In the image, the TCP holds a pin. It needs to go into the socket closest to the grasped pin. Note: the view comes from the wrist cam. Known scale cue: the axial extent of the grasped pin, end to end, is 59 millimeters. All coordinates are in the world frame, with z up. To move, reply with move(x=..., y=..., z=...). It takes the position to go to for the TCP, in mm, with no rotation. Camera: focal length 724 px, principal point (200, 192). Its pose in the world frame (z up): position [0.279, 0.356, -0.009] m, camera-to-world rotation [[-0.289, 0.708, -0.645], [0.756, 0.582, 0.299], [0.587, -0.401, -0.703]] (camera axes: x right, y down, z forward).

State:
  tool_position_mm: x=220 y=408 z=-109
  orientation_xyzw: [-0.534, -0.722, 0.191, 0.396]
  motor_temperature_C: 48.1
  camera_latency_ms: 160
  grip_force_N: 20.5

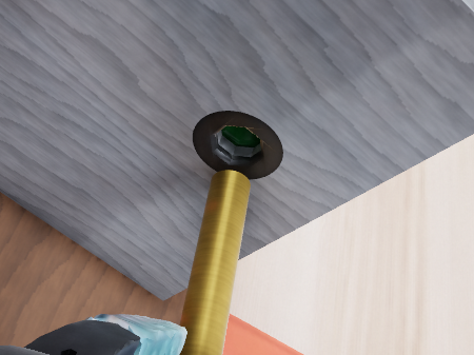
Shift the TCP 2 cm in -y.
move(x=220, y=388, z=-109)

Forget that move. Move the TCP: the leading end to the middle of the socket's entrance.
move(x=218, y=404, z=-102)
